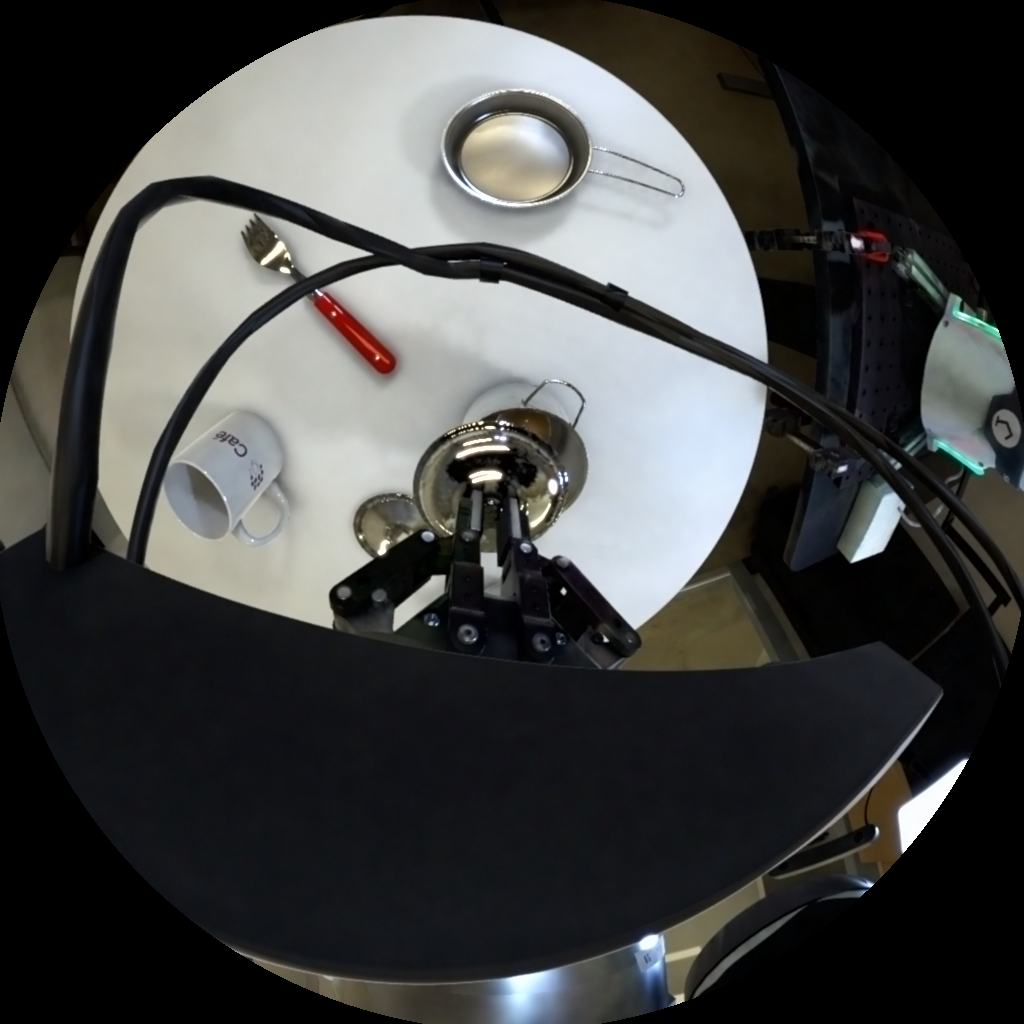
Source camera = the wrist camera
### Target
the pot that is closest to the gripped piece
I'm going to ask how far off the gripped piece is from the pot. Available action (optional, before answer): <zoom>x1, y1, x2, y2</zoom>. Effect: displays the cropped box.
<zoom>360, 310, 750, 700</zoom>
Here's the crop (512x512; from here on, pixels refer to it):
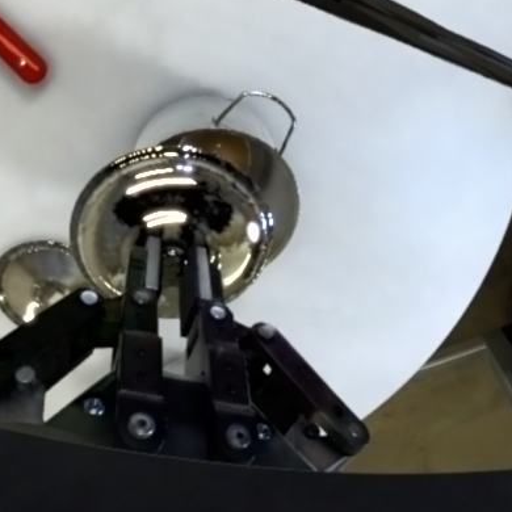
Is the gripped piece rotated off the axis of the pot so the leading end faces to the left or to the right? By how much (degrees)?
left, 0.4°
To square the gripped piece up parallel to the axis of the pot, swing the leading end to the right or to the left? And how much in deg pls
right, 0.4°
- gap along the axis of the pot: 28.7 mm
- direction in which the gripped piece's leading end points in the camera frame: [-0.05, -0.58, 0.81]
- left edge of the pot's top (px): [119, 219]
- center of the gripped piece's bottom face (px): [171, 241]
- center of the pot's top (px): [210, 213]
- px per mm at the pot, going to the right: 1.9
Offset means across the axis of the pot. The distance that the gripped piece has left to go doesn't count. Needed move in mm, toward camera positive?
-3.1 mm
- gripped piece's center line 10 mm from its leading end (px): [171, 253]
